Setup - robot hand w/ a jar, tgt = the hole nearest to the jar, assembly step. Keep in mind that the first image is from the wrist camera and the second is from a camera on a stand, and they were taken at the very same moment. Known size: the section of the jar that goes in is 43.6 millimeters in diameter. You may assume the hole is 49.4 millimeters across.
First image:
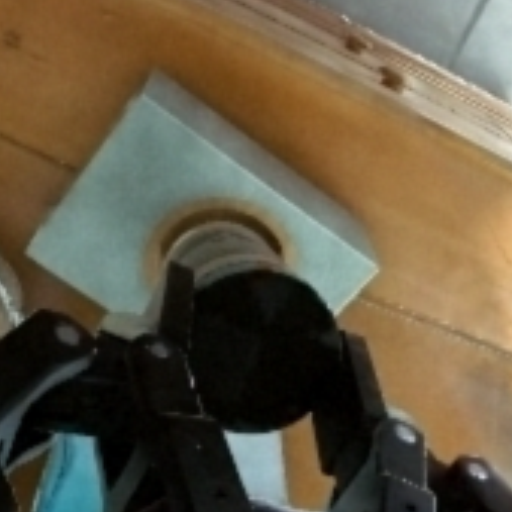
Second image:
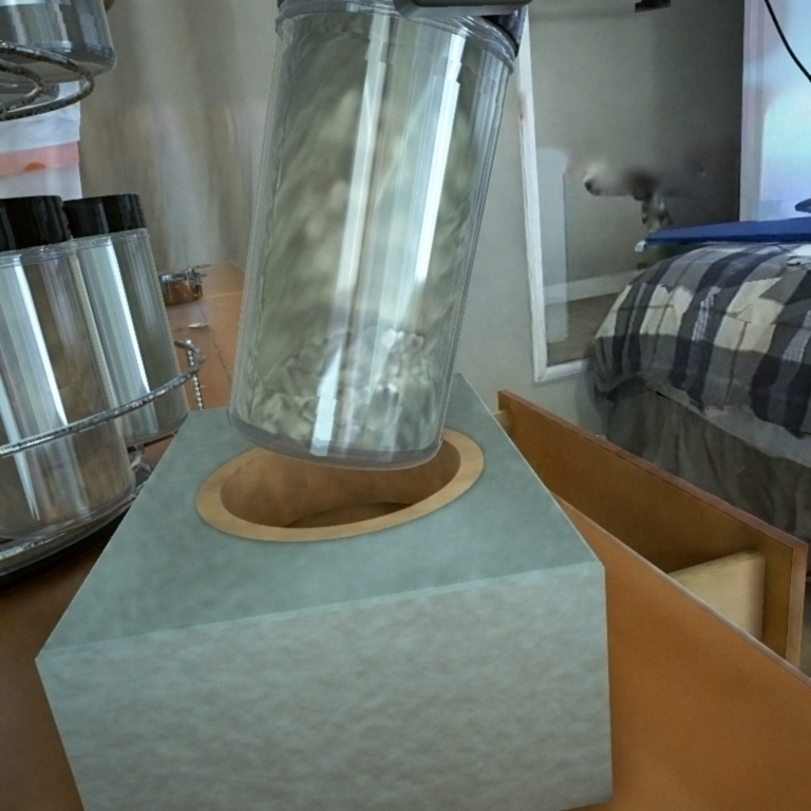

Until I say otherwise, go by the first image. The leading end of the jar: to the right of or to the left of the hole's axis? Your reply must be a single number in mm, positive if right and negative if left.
0
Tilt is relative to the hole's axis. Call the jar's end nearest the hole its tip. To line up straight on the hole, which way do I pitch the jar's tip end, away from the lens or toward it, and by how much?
Toward the lens, 17°
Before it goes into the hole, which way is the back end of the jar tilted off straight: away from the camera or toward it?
The back end is tilted 17° toward the camera.
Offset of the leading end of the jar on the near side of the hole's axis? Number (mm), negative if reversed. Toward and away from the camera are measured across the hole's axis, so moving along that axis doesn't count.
-1
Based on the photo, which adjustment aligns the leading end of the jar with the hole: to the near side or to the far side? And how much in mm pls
near side, 1 mm
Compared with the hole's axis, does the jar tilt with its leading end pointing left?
yes
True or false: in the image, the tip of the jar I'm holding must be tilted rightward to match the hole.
True
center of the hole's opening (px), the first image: (220, 268)
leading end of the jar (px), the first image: (219, 278)
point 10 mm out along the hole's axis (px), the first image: (219, 281)
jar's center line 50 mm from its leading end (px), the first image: (236, 314)
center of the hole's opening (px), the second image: (341, 470)
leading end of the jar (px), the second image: (333, 439)
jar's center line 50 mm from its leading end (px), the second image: (374, 186)
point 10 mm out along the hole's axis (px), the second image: (334, 425)
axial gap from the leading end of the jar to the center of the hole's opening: 7 mm
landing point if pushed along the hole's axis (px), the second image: (338, 471)
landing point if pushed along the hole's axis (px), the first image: (219, 269)
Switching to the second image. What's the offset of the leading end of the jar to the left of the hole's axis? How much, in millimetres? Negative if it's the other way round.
1
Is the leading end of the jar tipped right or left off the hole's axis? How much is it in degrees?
left, 17°
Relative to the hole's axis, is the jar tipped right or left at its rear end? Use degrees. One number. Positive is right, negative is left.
17
